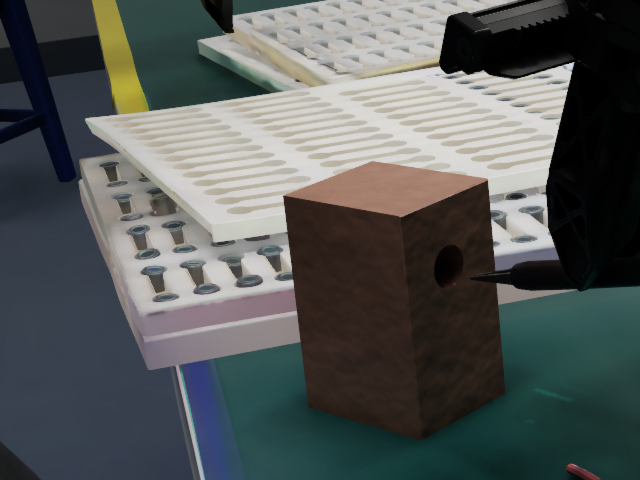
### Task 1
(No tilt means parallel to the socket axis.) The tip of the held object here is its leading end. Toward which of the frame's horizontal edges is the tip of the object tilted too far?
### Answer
Toward the bottom edge
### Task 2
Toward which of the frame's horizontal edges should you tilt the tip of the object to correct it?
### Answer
Toward the top edge
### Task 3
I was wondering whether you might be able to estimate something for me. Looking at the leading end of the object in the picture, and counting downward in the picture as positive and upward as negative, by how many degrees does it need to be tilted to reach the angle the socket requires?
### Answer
-9°
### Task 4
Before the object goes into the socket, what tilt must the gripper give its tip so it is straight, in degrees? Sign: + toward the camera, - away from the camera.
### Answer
+13°
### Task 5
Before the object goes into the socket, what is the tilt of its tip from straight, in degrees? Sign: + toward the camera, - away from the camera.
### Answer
-13°
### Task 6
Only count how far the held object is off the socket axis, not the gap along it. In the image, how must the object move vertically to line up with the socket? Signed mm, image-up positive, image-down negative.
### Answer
+2.0 mm
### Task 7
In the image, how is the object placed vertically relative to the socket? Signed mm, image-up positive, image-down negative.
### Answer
-2.0 mm
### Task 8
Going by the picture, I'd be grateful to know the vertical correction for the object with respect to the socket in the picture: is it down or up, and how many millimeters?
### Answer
Up, 2.0 mm
